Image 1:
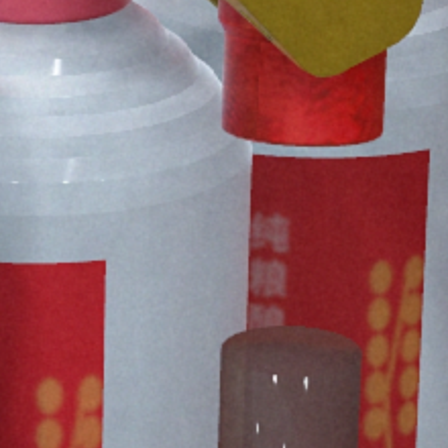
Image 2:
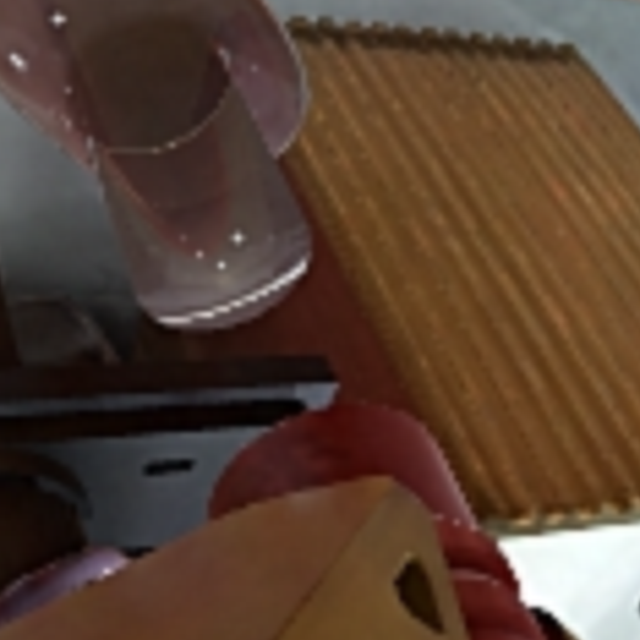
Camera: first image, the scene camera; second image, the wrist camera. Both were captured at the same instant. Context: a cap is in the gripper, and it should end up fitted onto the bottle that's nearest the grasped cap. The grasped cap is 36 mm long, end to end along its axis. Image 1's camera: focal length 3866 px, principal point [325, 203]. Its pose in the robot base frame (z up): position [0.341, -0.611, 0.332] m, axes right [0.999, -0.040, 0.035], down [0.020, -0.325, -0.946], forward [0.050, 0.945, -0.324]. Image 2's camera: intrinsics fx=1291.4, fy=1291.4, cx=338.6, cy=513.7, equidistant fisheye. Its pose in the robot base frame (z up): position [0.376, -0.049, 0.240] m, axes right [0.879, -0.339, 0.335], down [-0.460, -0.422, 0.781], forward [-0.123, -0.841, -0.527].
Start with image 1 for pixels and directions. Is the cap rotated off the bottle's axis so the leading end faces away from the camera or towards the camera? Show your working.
Leading end at [301, 133]
10 mm back along its center line: [305, 56]
If it were straight, that would be at [304, 59]
The difference has a component of 3.2 px away from the camera
At about 2.26 px/mm, that's 3.2 / 2.26 = 1.4 mm
Its back end leans asin(1.4 / 10) = 8° that way, so its leading end points towards the camera
=> towards

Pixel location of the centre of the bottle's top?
[291, 350]

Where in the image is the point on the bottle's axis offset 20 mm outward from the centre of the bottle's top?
[296, 205]

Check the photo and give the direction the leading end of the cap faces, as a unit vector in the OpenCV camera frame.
[-0.04, 0.98, 0.19]

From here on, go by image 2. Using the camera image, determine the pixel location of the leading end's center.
[324, 491]

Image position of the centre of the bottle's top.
[223, 263]

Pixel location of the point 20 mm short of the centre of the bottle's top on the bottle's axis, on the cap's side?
[286, 412]

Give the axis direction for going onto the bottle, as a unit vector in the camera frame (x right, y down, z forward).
[-0.34, -0.78, 0.53]

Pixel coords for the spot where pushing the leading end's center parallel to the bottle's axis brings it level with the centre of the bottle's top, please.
[225, 260]

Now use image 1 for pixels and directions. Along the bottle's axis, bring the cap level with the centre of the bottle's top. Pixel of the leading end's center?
[294, 350]
